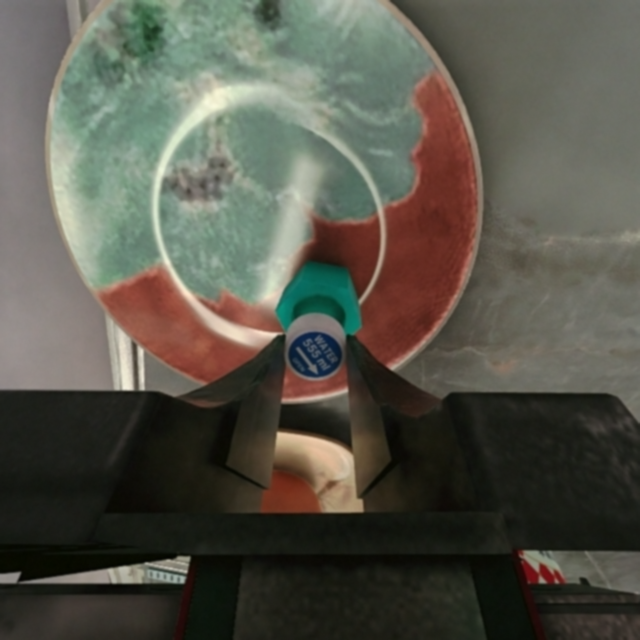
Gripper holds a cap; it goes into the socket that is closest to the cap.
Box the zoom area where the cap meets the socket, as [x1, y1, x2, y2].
[280, 260, 410, 390]
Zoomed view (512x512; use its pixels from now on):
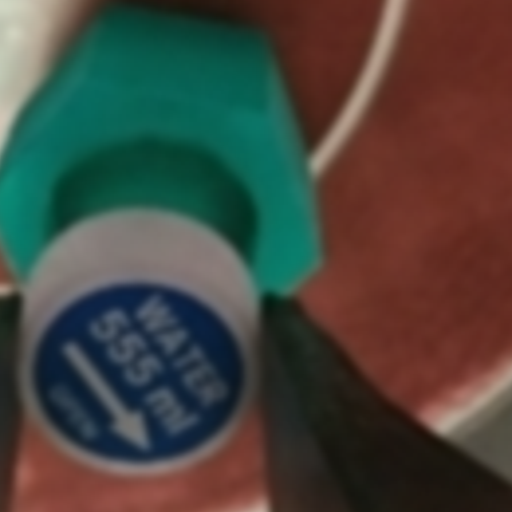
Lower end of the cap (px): (140,316)
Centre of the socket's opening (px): (150,233)
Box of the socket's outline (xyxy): [43, 135, 259, 323]
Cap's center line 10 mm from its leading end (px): (139,355)
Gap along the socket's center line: 18.4 mm
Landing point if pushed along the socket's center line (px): (150,243)
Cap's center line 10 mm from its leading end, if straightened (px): (133,363)

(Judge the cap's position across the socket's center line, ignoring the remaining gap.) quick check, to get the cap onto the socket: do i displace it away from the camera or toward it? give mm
toward the camera, 1.5 mm

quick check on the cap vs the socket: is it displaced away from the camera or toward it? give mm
away from the camera, 1.5 mm

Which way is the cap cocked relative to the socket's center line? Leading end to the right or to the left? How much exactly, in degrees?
Left, 3°
